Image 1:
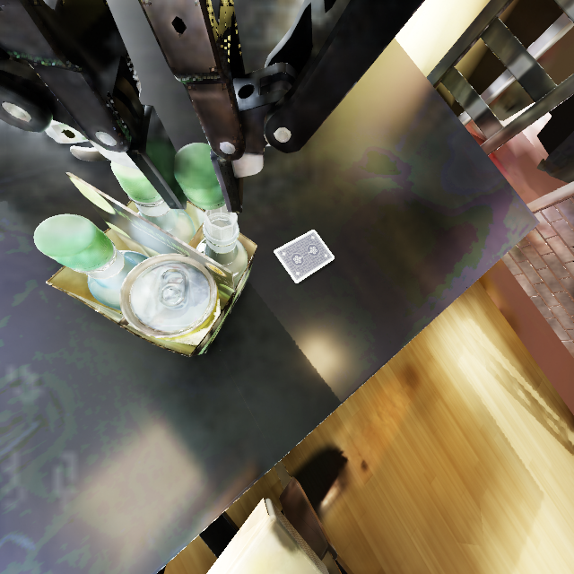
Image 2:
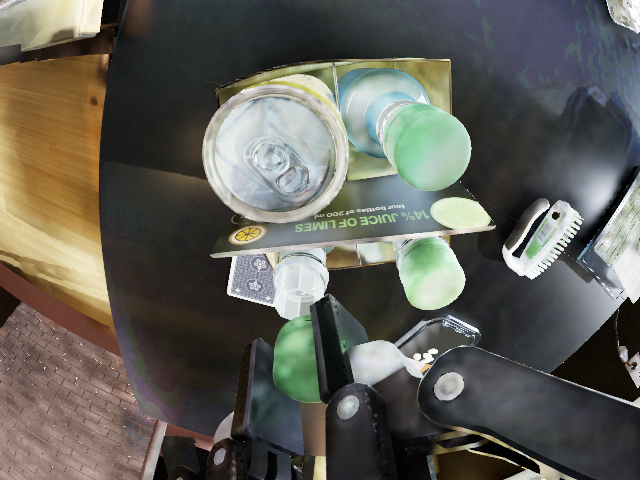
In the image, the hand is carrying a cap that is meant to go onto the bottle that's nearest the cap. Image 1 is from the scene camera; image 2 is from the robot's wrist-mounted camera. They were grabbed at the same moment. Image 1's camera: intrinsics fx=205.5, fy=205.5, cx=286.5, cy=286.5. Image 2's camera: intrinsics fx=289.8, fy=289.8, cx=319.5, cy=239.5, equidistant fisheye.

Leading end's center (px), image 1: (209, 189)
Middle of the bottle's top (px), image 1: (221, 215)
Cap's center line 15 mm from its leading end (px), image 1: (201, 170)
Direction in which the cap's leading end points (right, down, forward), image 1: [-0.10, 0.13, 0.99]
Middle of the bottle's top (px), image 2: (298, 306)
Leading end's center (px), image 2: (312, 342)
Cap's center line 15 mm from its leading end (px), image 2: (312, 372)
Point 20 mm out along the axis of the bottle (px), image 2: (295, 345)
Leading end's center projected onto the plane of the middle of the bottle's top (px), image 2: (313, 303)
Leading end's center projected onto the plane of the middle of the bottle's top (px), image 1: (211, 210)
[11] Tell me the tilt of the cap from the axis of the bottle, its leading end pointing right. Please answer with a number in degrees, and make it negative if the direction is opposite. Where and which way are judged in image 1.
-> +11
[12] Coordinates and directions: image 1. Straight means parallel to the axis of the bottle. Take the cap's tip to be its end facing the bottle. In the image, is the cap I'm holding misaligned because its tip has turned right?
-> Yes
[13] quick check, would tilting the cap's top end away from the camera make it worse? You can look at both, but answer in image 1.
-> no
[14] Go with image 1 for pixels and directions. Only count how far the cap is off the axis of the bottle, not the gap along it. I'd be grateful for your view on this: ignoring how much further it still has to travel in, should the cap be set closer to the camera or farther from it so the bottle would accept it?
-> closer
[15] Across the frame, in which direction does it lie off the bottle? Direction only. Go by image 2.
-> right
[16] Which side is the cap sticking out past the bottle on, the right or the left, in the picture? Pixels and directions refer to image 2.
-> right
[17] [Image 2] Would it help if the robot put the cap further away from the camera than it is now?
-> Yes
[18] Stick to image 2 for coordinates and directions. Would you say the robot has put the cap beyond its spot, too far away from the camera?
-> No
